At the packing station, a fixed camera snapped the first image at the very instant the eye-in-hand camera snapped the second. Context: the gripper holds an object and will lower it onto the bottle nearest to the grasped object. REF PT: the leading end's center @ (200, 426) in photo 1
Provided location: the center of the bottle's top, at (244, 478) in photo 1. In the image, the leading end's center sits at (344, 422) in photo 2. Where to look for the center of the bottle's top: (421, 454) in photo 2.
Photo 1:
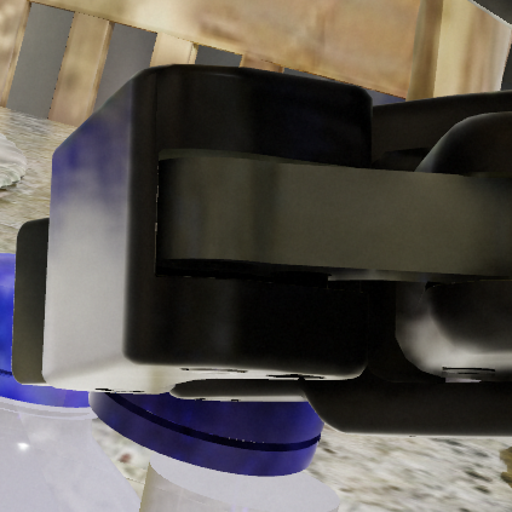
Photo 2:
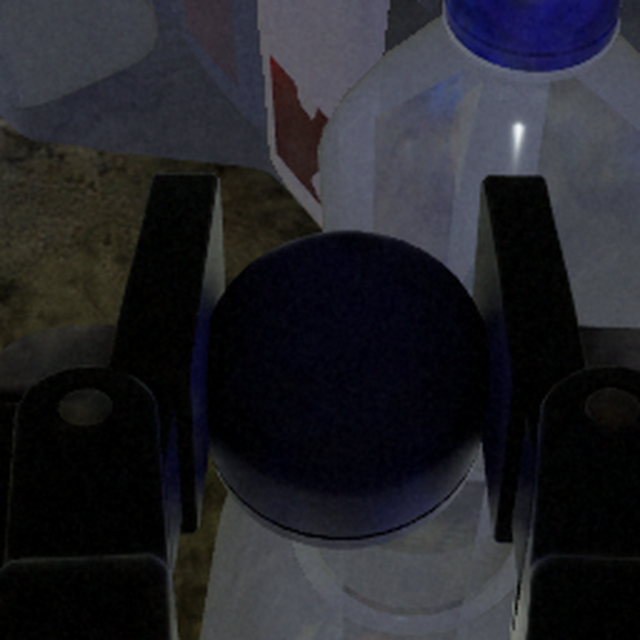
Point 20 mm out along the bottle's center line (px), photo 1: (278, 336)
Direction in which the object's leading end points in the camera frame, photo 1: [-0.26, 0.93, 0.25]
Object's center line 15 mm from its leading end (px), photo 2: (344, 365)
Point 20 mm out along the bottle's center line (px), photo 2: (431, 365)
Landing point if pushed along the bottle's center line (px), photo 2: (344, 450)
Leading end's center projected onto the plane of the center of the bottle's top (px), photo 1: (188, 475)

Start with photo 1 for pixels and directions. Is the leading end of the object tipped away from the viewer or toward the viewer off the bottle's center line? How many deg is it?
5° away

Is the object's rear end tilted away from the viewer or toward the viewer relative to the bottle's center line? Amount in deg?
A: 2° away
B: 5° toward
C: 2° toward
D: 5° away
B

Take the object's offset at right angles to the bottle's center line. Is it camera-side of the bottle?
Yes.

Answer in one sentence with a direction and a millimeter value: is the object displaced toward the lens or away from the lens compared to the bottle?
It is displaced 5.1 mm toward the lens.

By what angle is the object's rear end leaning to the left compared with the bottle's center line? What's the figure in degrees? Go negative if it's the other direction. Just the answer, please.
-3

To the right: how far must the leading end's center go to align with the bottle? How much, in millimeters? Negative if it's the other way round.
7.3

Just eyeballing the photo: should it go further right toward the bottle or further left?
It should go further right.
